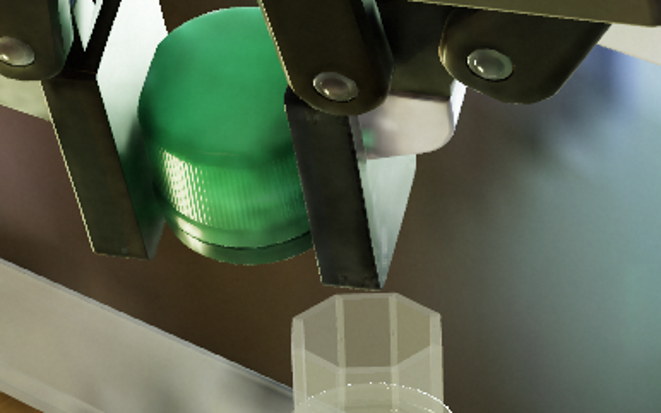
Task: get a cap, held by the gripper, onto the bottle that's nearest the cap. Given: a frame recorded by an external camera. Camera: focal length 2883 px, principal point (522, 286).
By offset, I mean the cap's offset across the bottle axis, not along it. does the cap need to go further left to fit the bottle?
no
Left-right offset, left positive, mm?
13.1 mm
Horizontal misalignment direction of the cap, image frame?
left
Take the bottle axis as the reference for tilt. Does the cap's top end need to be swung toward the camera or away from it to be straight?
The top end needs to be swung away from the camera.
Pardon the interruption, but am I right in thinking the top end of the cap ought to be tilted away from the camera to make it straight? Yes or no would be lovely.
Yes
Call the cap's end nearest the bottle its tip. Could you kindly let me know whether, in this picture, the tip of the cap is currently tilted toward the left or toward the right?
The tip is tilted toward the right.
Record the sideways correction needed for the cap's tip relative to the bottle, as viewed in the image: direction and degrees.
Left, 5°
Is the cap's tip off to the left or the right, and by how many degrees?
The right, 5°
